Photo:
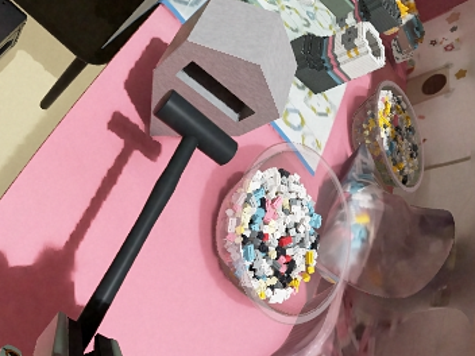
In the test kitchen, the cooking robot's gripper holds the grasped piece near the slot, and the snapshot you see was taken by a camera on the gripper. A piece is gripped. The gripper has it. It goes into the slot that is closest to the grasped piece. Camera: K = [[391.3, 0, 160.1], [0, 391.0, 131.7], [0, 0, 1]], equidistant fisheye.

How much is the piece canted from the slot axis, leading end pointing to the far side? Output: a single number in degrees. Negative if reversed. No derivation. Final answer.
-4

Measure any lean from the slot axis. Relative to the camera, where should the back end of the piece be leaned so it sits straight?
Toward the camera

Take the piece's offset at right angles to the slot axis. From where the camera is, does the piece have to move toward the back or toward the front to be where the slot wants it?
back

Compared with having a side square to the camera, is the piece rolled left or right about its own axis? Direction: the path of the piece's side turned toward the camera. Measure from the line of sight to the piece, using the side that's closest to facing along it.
Right

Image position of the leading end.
(203,116)

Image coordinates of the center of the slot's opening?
(215,93)

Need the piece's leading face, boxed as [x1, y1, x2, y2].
[168, 87, 236, 142]

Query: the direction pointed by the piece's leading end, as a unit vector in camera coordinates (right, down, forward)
[0.46, -0.78, 0.42]

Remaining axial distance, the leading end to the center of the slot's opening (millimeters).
32.3 mm

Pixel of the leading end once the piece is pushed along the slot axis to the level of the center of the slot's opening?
(221,78)

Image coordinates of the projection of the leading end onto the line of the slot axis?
(198,130)
